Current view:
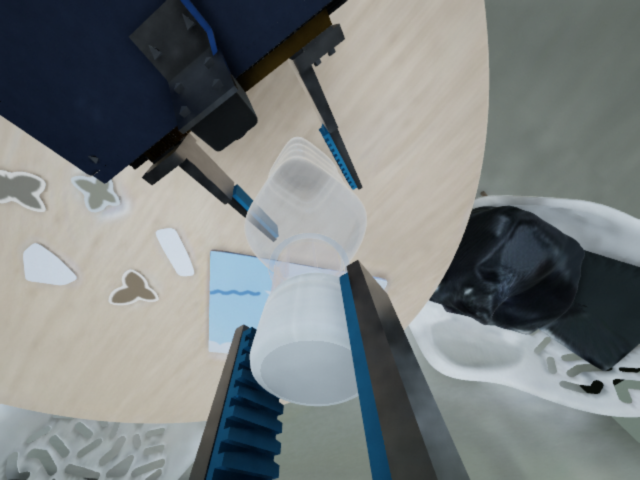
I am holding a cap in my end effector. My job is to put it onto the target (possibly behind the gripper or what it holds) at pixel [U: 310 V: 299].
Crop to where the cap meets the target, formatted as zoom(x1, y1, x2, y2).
zoom(190, 220, 370, 400)
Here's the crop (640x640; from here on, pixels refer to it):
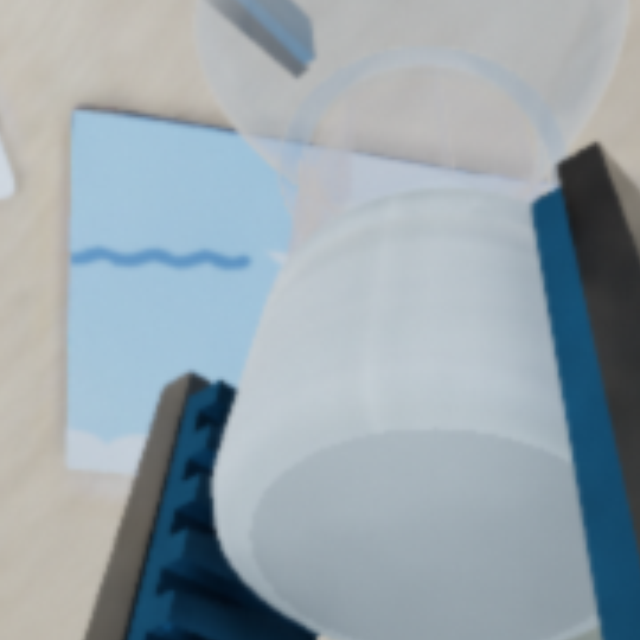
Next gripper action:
Tilt the cap's rear end 6.4° to the right, pivoting on its leading end. Move the cap 2 mm to the left. Then guide it straight on.
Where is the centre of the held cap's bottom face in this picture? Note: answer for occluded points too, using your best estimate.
(452, 317)
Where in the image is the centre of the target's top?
(429, 281)
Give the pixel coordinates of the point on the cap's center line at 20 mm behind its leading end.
(441, 529)
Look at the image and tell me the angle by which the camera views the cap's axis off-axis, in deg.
45.7°
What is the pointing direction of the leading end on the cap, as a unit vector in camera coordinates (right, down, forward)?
[0.03, -0.48, 0.88]
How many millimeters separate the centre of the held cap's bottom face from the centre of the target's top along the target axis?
5 mm
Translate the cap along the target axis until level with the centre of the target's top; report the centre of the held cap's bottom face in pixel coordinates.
(448, 279)
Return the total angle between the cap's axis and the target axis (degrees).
6.4°
